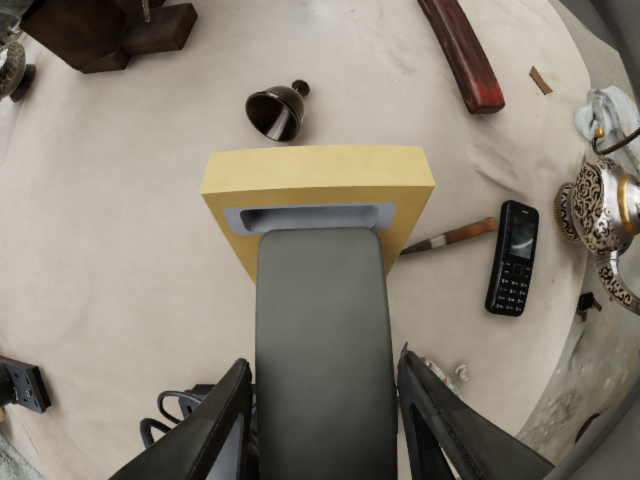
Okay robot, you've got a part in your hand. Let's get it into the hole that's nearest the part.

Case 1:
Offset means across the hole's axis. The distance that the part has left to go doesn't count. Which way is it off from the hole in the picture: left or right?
Right
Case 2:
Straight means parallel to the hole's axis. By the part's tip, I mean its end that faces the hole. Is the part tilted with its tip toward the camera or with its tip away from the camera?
It's tilted 5° with its tip toward the camera.
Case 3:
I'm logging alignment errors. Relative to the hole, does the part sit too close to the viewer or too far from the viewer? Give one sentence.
It sits too far from the viewer.
